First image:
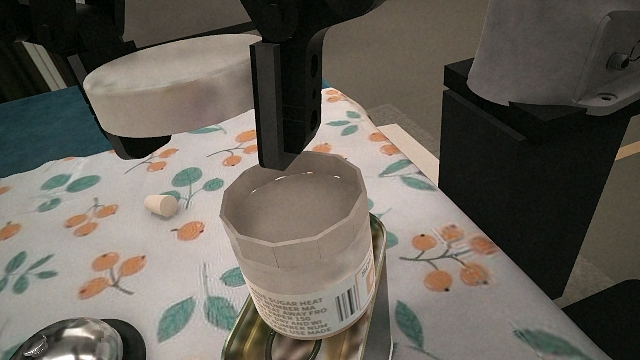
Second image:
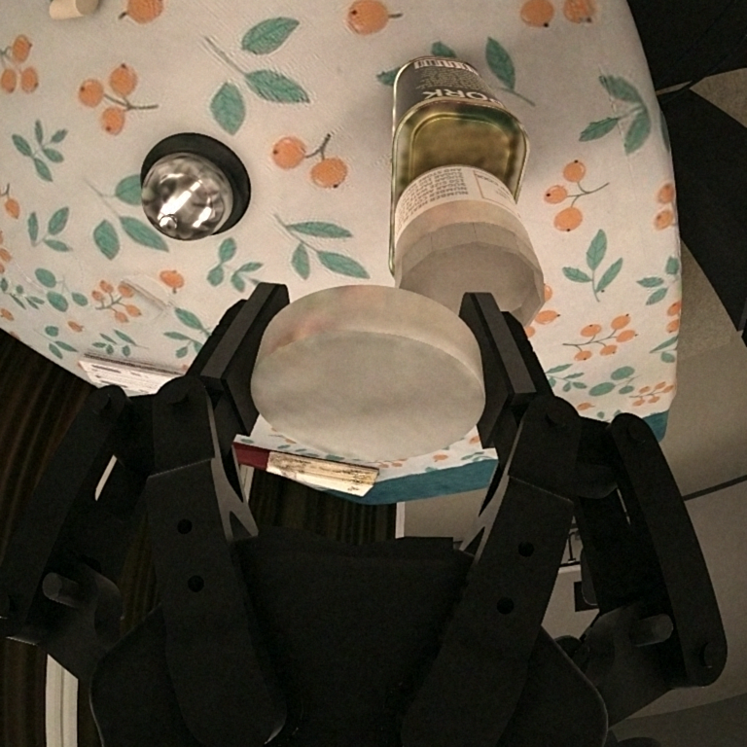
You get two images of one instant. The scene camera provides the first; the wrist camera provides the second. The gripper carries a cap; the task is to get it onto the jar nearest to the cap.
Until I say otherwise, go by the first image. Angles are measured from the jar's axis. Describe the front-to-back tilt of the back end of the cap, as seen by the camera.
Leaning away from the camera
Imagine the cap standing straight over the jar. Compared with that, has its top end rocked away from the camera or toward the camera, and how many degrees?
Away from the camera, 3 degrees.
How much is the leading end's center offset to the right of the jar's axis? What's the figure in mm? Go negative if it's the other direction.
-21.3
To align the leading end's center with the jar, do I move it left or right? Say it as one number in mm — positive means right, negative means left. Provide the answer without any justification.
21.3
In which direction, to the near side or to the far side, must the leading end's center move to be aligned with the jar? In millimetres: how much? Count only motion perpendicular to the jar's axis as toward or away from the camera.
22.4 mm to the near side
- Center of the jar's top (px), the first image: [292, 191]
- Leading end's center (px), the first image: [192, 97]
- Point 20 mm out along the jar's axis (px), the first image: [279, 139]
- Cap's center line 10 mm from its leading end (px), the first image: [182, 66]
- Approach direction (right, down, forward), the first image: [0.14, 0.79, 0.60]
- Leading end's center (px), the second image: [369, 369]
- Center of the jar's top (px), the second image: [471, 303]
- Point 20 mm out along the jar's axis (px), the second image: [478, 354]
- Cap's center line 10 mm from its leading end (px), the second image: [367, 403]
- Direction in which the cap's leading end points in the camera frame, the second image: [0.06, -0.80, 0.60]
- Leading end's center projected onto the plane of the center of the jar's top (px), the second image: [375, 283]
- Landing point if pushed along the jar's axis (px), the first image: [221, 174]
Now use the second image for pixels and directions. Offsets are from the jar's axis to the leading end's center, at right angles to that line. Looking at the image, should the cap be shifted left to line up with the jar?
No
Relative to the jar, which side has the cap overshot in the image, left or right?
Left
